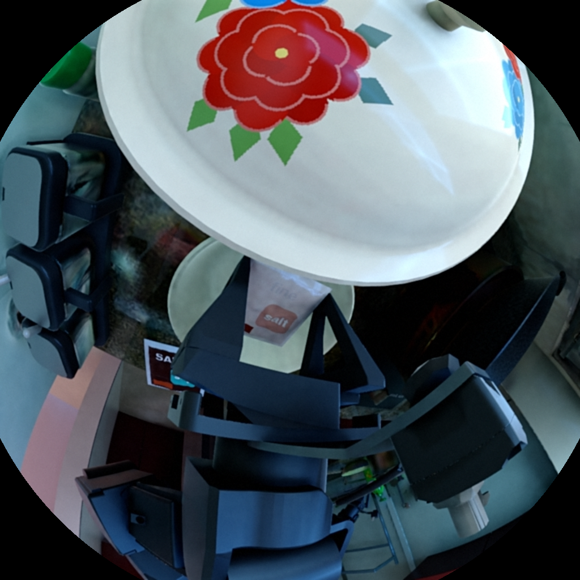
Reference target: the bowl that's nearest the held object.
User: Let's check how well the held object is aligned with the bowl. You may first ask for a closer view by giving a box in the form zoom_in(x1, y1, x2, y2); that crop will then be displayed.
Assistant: zoom_in(130, 80, 460, 410)
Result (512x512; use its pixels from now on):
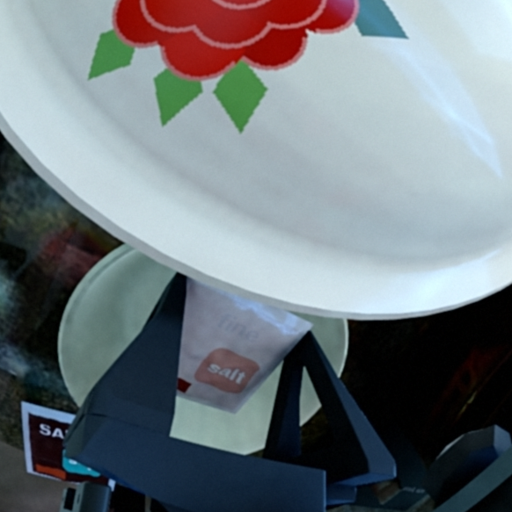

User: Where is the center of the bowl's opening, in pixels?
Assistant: (206, 373)

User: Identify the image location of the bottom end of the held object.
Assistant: (215, 353)

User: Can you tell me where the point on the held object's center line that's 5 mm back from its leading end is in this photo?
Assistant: (216, 360)

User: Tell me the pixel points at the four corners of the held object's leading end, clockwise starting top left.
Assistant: (188, 264), (313, 324), (235, 414), (125, 379)

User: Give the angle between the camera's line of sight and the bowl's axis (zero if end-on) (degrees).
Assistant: 40

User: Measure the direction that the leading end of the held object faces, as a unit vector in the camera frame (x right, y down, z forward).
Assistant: [-0.14, -0.60, 0.79]

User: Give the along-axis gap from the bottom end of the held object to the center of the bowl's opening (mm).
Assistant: 12

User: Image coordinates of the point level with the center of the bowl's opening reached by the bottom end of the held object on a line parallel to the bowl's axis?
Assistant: (213, 339)

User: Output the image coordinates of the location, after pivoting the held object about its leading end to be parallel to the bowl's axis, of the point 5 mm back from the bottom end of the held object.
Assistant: (216, 359)

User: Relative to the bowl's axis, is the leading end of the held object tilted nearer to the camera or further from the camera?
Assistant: nearer

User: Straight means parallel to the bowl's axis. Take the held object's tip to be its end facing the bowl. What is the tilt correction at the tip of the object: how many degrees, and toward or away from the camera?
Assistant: 5° away from the camera

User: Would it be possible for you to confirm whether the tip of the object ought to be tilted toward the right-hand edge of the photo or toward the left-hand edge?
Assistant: It ought to be tilted toward the left-hand edge.

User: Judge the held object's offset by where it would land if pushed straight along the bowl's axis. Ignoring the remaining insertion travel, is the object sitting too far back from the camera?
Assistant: No.
